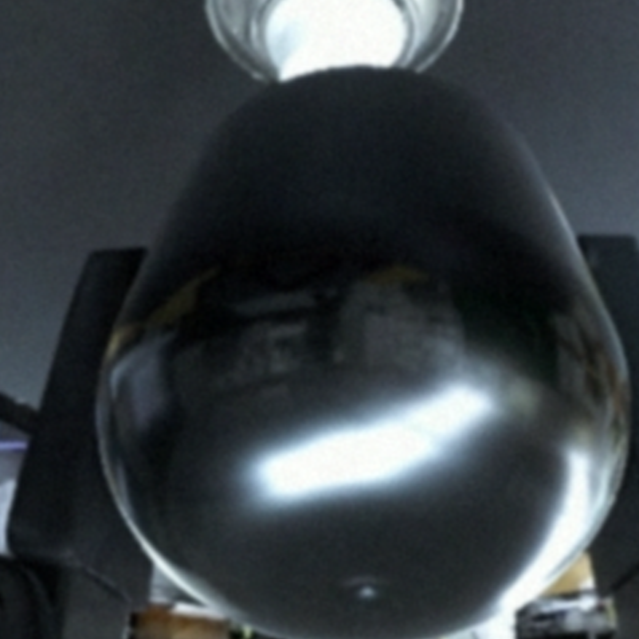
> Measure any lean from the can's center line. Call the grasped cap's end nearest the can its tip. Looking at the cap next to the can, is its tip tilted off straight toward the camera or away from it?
Its tip is tilted off away from the camera.

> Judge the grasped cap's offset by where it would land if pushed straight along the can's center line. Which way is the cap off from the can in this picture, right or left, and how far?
Right, 5.4 mm
